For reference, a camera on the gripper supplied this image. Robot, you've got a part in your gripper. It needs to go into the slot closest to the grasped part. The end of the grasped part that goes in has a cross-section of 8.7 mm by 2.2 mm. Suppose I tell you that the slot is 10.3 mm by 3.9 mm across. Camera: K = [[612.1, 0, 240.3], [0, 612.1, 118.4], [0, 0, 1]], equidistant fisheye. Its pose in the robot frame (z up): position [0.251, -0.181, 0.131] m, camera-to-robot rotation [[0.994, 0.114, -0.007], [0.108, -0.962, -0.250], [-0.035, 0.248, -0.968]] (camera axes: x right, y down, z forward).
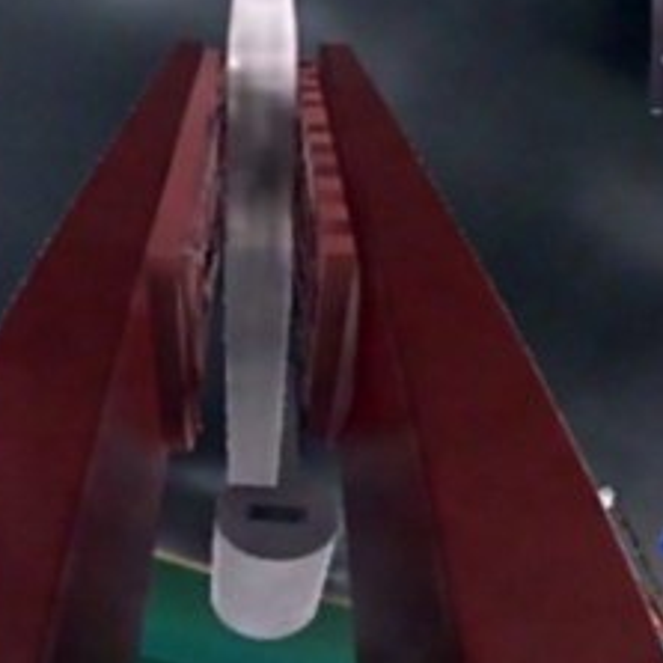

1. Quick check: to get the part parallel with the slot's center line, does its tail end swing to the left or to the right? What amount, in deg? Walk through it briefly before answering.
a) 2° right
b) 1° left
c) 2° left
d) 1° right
Leading end at [252, 480]
50 mm back along its center line: [261, 236]
If it were straight, that would be at [273, 231]
The difference has a component of 10.5 px to the left
At about 7.38 px/mm, that's 10.5 / 7.38 = 1.4 mm
Its tail end leans asin(1.4 / 50) = 2° that way, so its leading end points to the right
Answer: a
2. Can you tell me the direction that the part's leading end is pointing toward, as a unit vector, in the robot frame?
[0.09, -1.00, -0.03]
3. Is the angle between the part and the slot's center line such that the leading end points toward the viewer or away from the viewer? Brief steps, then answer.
If it were straight, the part would be seen about 42° from end-on
It's seen about 40° from end-on
Its tail end leans 42 - 40 = 2° toward the viewer, so its leading end points away from the viewer
Answer: Away
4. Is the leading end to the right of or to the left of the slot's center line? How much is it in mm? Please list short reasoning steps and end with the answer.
Leading end at [252, 480], slot at [277, 513]
Gap along the axis ≈ 12.6 mm
Pushed straight in, it lands at [248, 522]
Its miss has a component of 27.4 px to the left
Scale that way ≈ 5.26 px/mm
Offset = 27.4 / 5.26 = 5.2 mm
Answer: 5.2 mm left
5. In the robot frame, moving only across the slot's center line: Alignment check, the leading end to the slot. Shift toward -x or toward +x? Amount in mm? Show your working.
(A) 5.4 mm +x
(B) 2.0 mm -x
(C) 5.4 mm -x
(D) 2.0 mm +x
Move to the right ≈ 5.2 mm, along [0.99, 0.06, 0.08]
Move away from the viewer ≈ 2.9 mm, along [0.08, 0.00, -1.00]
x: 5.2 × 0.99 + 2.9 × 0.08 = 5.4 mm
Answer: A
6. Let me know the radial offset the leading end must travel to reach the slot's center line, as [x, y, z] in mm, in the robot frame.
[5.4, 0.3, -2.5]
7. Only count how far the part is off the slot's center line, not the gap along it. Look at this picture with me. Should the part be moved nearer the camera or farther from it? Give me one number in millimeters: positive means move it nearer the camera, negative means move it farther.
-2.9 mm
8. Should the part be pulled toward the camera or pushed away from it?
pushed
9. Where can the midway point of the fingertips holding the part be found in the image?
[261, 125]
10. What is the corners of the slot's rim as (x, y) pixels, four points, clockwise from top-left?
[251, 504], [304, 508], [304, 522], [249, 519]
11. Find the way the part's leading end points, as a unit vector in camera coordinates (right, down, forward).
[-0.02, 0.96, 0.28]
